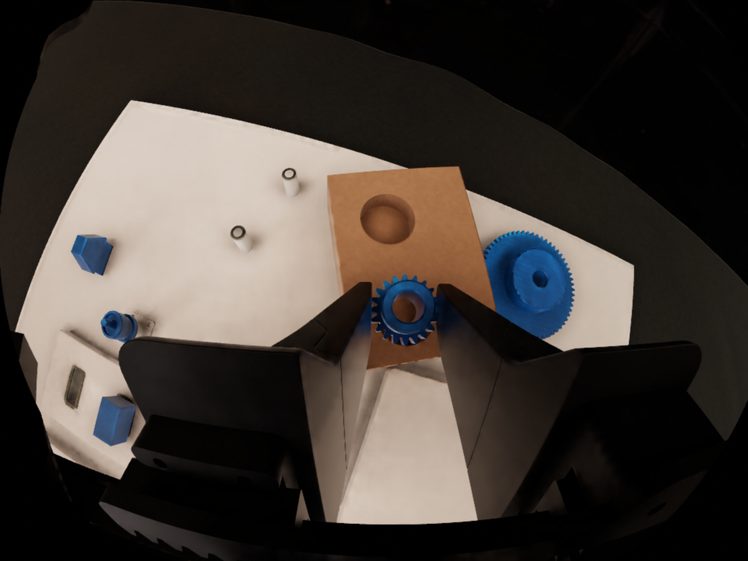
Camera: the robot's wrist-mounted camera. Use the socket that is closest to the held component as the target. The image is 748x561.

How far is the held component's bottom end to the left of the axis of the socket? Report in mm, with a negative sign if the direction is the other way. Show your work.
Leading end at (402, 311), socket at (406, 315)
Gap along the axis ≈ 23.9 mm
Pushed straight in, it lands at (391, 322)
Its miss has a component of 14.9 px to the left
Scale that way ≈ 2.45 px/mm
Offset = 14.9 / 2.45 = 6.1 mm
Answer: 6.1
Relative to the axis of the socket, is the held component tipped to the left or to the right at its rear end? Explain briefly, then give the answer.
Leading end at (402, 311)
20 mm back along its center line: (408, 306)
If it were straight, that would be at (416, 299)
The difference has a component of 7.6 px to the left
At about 3.47 px/mm, that's 7.6 / 3.47 = 2.2 mm
Its rear end leans asin(2.2 / 20) = 6° that way, so its leading end points to the right
Answer: Left
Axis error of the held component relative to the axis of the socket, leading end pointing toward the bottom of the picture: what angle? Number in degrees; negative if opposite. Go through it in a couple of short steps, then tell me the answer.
Leading end at (402, 311)
20 mm back along its center line: (408, 306)
If it were straight, that would be at (416, 299)
The difference has a component of 6.7 px toward the bottom of the picture
At about 3.49 px/mm, that's 6.7 / 3.49 = 1.9 mm
Its rear end leans asin(1.9 / 20) = 5° that way, so its leading end points toward the top of the picture
Answer: -5
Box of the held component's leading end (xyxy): [370, 279, 434, 344]
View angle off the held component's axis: 6 degrees
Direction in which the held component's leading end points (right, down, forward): [0.00, 0.16, 0.99]
